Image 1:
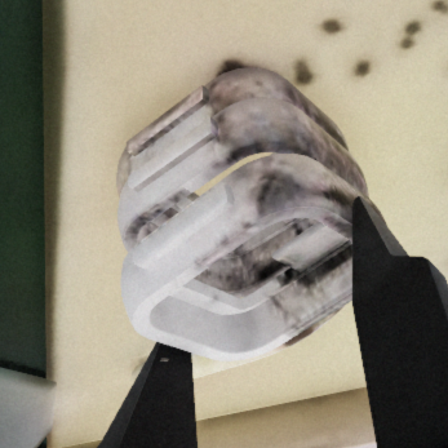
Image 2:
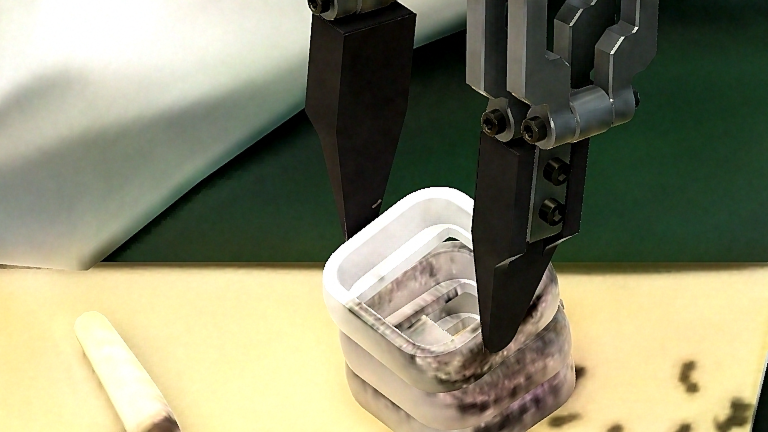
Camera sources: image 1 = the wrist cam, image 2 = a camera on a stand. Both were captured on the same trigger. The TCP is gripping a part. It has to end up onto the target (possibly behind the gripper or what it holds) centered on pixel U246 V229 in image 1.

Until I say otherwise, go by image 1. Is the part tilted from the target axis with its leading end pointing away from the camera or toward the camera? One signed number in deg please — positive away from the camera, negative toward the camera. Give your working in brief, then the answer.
If it were straight, the part would be seen about 54° from end-on
It's seen about 57° from end-on
Its back end leans 57 - 54 = 3° away from the camera, so its leading end points toward the camera
=> -3

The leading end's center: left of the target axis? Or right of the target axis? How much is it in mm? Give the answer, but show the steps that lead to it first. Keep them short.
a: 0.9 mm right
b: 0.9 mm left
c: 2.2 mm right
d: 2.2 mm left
Leading end at (252, 243), target at (246, 229)
Gap along the axis ≈ 3.9 mm
Pushed straight on, it lands at (250, 229)
Its miss has a component of 4.0 px right
Scale that way ≈ 4.64 px/mm
Offset = 4.0 / 4.64 = 0.9 mm
=> a

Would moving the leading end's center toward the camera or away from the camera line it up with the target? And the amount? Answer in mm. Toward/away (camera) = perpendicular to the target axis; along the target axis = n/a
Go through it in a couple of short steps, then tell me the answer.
Image 1: leading end at (252, 243), target at (246, 229)
Image 2: leading end at (444, 302), target at (448, 312)
Let g be the gap along the axis, d the offset away from image 1's camera, and s the offset to the right in image 1
s ≈ 0.9 mm
In image 1 it looks 3.2 mm out along the axis: 0.79 g + 0.61 d = 3.2
In image 2 it looks -0.3 mm across the axis (right is positive): -0.99 d - 0.12 s = -0.3
Solving: g = 3.9 mm, d = 0.2 mm
=> toward, 0.2 mm

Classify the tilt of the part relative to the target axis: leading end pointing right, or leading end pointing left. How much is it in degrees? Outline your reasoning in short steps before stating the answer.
Leading end at (252, 243)
10 mm back along its center line: (264, 285)
If it were straight, that would be at (258, 285)
The difference has a component of 6.1 px right
At about 5.03 px/mm, that's 6.1 / 5.03 = 1.2 mm
Its back end leans asin(1.2 / 10) = 7° that way, so its leading end points left
=> left, 7°
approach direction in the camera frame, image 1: [-0.09, -0.61, 0.79]
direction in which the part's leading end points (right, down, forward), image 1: [-0.22, -0.63, 0.74]
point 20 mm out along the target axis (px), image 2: (431, 246)
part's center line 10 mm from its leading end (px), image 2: (434, 273)
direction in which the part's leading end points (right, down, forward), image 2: [0.25, 0.68, 0.69]
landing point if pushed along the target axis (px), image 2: (447, 315)

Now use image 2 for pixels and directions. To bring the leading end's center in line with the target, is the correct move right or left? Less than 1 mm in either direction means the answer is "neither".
neither

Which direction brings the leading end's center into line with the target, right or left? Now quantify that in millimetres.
right, 0.3 mm

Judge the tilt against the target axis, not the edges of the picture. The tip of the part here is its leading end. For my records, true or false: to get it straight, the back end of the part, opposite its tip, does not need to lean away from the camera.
False

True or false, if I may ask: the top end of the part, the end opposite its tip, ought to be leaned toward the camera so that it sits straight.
False
